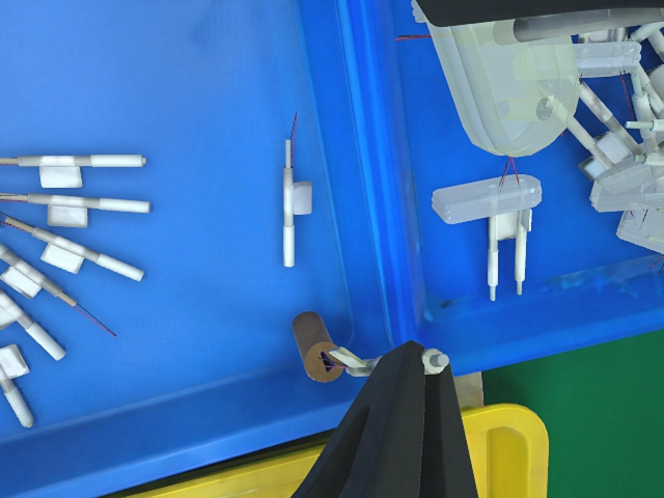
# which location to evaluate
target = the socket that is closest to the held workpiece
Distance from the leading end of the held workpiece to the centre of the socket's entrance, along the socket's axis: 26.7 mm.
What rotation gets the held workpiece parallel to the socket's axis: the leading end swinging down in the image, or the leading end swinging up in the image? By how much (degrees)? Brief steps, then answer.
Leading end at [321, 362]
50 mm back along its center line: [373, 353]
If it were straight, that would be at [332, 356]
The difference has a component of 2.9 px up in the image
At about 4.03 px/mm, that's 2.9 / 4.03 = 0.7 mm
Its back end leans asin(0.7 / 50) = 1° that way, so its leading end points down in the image
Answer: Up, 1°
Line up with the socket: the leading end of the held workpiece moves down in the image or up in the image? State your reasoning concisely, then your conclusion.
Leading end at [321, 362], socket at [324, 361]
Gap along the axis ≈ 26.7 mm
Pushed straight in, it lands at [318, 364]
Its miss has a component of 2.6 px down in the image
Scale that way ≈ 2.55 px/mm
Offset = 2.6 / 2.55 = 1.0 mm
Answer: Up
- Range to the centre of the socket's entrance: 20.2 cm
